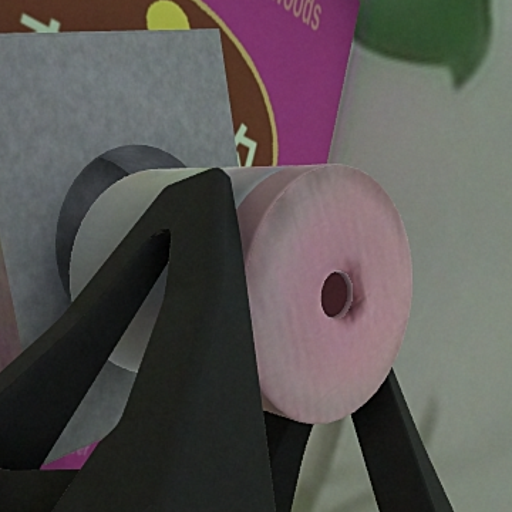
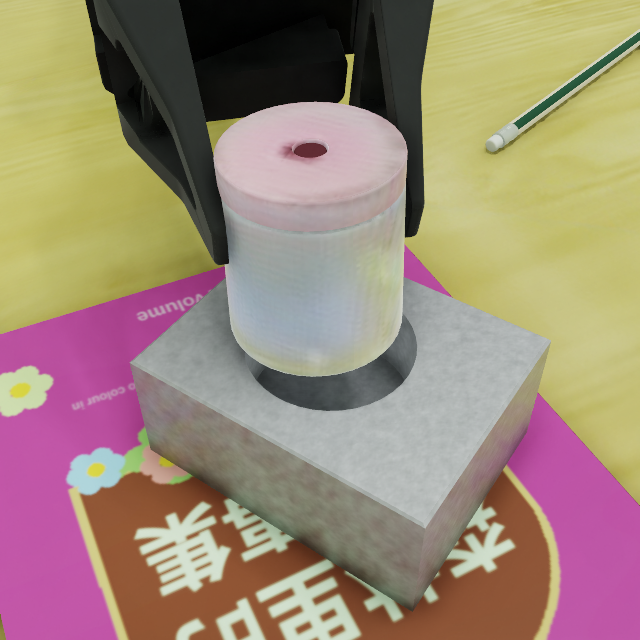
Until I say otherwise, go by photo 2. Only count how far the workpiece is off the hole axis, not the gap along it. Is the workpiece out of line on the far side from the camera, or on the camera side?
On the far side from the camera, 4.9 mm.
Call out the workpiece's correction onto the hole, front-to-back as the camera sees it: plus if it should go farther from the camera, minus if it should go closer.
-4.9 mm
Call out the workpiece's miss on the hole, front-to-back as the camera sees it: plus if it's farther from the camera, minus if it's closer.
+4.9 mm
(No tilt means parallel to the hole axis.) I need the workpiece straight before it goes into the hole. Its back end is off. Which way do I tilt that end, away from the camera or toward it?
Toward the camera.
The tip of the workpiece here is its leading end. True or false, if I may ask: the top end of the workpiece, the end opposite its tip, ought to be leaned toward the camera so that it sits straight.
True
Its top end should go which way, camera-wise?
Toward the camera.
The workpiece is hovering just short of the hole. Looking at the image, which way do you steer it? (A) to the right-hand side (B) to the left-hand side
A
